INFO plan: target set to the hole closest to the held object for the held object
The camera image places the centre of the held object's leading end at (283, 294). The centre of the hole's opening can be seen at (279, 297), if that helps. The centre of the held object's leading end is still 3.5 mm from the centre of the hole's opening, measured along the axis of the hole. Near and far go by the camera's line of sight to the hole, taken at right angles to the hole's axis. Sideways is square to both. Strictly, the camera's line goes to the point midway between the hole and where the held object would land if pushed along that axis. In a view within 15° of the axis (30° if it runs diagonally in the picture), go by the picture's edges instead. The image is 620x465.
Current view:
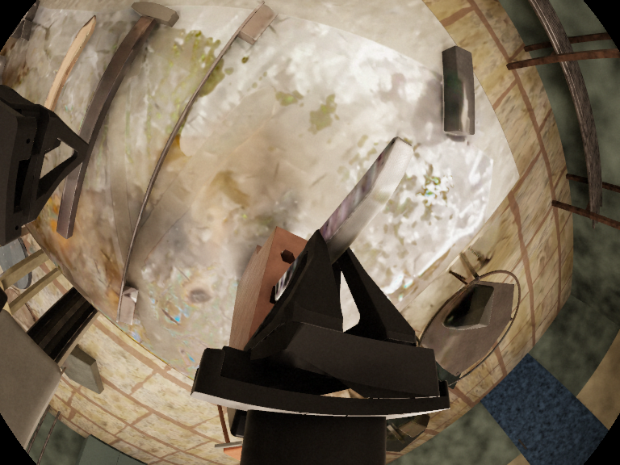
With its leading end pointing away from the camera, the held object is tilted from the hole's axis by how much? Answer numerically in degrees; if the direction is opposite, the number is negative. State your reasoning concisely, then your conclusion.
Leading end at (283, 294)
50 mm back along its center line: (309, 264)
If it were straight, that would be at (315, 264)
The difference has a component of 3.6 px towards the camera
At about 1.06 px/mm, that's 3.6 / 1.06 = 3.4 mm
Its back end leans asin(3.4 / 50) = 4° that way, so its leading end points away from the camera
=> 4

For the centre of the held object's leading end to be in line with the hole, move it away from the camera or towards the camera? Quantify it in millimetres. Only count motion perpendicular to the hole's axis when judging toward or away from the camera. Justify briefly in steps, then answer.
Leading end at (283, 294), hole at (279, 297)
Gap along the axis ≈ 3.5 mm
Pushed straight in, it lands at (281, 296)
Its miss has a component of 1.7 px away from the camera
Scale that way ≈ 0.99 px/mm
Offset = 1.7 / 0.99 = 1.7 mm
=> Towards, 1.7 mm

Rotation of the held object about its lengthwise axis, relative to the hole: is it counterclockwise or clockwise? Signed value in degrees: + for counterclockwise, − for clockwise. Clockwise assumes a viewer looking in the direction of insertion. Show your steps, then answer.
Across its leading end, its midline runs from (274, 293) to (291, 295)
Matched to the hole, that would run from (274, 291) to (291, 297)
So it's rolled about 11° counterclockwise
=> 11

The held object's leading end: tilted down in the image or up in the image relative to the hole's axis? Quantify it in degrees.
Down, 3°

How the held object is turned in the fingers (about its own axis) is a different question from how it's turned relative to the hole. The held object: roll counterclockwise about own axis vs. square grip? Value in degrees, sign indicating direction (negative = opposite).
10
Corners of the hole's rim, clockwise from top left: (272, 285), (289, 291), (287, 308), (269, 302)
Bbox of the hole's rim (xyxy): [269, 285, 289, 308]
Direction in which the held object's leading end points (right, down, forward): [-0.43, 0.59, 0.69]
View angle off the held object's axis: 32°
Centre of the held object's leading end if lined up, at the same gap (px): (281, 295)
